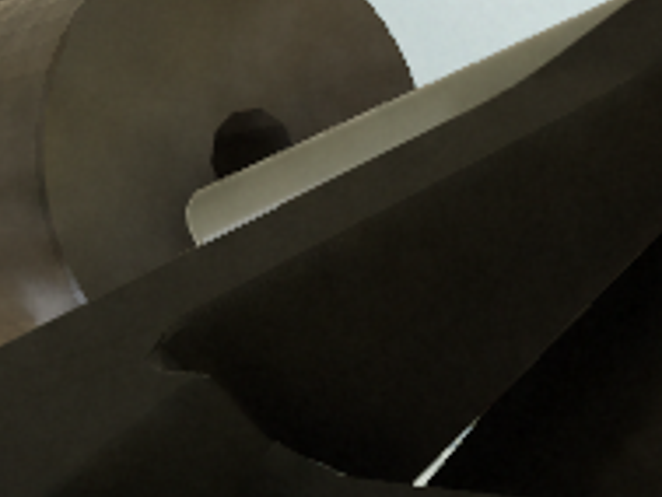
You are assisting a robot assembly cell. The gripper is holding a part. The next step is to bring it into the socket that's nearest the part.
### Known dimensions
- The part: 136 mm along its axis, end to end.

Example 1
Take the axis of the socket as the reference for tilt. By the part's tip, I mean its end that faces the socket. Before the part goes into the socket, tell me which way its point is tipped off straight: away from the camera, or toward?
Toward
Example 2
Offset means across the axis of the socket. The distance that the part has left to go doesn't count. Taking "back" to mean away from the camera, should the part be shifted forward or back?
back
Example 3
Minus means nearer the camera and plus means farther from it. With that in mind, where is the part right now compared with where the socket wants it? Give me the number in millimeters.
-6.7 mm
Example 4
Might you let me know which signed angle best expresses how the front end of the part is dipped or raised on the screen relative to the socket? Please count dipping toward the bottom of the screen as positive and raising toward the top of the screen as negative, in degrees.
+15°
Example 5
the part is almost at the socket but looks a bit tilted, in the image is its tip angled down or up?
its tip is angled down.
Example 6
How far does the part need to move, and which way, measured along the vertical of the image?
4.6 mm toward the top
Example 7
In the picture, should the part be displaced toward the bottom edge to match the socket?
No
